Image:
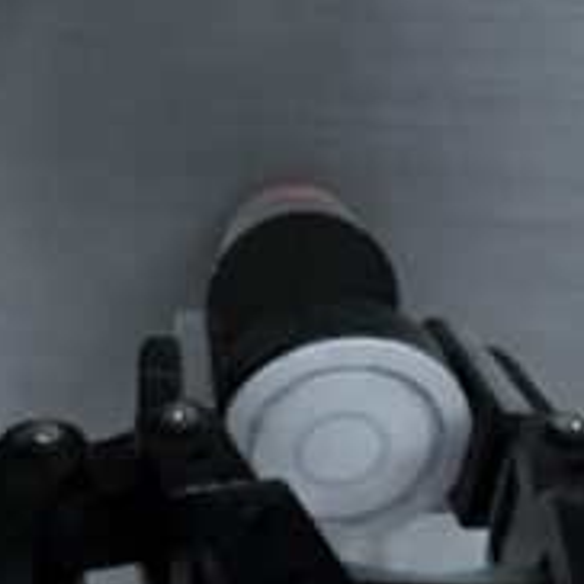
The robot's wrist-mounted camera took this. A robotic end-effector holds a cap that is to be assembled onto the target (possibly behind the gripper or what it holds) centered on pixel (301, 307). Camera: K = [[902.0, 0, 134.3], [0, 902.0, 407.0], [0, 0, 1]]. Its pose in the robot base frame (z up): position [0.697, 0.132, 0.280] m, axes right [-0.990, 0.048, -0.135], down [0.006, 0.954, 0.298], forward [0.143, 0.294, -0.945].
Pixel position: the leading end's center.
(328, 405)
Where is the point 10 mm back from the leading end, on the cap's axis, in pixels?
(338, 440)
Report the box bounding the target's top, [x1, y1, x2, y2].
[206, 210, 399, 398]
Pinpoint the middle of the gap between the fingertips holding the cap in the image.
(309, 358)
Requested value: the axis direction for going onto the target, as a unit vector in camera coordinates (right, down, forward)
[0.14, -0.30, 0.94]
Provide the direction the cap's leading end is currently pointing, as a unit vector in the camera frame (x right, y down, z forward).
[0.01, -0.57, 0.82]
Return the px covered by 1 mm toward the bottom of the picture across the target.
4.7
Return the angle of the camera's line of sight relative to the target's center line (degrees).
11
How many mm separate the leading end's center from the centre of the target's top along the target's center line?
Hard to tell when looking along the axis: probably 24 to 44 mm. A side view would settle it.
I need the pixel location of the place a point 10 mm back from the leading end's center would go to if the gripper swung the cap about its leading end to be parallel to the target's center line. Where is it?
(332, 423)
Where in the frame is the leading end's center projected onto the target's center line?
(311, 355)
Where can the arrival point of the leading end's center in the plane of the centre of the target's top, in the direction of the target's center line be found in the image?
(315, 347)
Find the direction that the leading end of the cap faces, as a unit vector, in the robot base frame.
[0.11, -0.30, -0.95]
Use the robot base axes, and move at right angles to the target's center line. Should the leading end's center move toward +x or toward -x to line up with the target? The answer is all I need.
+x
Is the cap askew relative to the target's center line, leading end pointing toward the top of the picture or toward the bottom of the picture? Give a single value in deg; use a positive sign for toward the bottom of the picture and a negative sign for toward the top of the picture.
-17
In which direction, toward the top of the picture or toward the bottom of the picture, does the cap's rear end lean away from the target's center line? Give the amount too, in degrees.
17° down
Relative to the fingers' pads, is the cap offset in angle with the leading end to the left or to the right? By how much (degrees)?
0°
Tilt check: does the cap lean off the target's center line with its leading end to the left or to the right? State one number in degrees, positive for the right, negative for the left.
-7
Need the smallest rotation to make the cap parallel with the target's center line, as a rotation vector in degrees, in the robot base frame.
[17, 6, 0]
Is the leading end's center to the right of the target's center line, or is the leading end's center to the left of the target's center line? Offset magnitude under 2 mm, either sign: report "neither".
right
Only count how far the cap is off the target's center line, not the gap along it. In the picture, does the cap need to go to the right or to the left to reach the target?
It needs to go to the left.
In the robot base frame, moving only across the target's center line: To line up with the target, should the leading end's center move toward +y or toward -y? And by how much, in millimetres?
8.6 mm -y
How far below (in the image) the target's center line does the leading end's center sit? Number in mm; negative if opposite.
8.5
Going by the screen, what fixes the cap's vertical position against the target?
Bring it higher
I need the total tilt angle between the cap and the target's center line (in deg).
18
